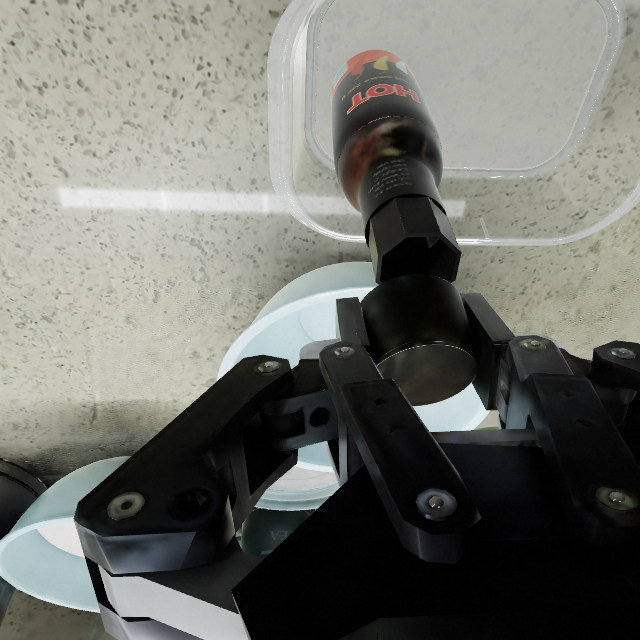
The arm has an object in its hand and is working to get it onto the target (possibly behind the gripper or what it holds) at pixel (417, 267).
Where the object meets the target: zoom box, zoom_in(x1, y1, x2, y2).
zoom_in(300, 220, 510, 430)
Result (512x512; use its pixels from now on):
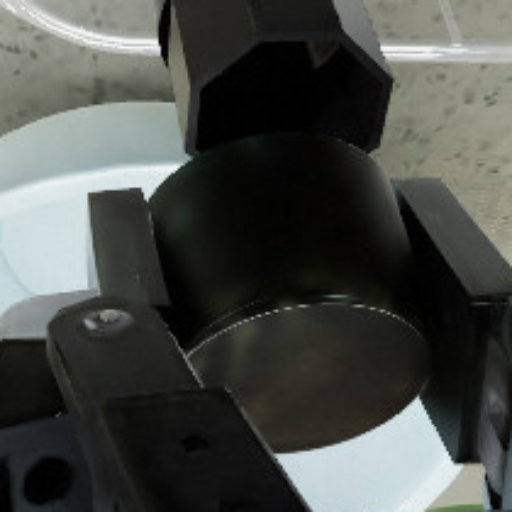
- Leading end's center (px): (263, 223)
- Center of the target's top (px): (286, 116)
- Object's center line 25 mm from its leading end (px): (296, 379)
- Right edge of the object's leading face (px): (394, 192)
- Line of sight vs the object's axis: 49.2 degrees
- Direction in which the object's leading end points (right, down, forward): [-0.05, -0.75, 0.66]
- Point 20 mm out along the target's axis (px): (315, 215)
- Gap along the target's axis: 11.6 mm
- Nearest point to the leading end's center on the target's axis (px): (302, 171)
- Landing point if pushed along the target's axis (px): (249, 167)
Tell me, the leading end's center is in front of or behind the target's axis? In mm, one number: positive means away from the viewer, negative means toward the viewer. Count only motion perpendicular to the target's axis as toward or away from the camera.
7.0
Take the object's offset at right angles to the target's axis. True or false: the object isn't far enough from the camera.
False
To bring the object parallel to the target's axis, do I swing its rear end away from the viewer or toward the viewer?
Toward
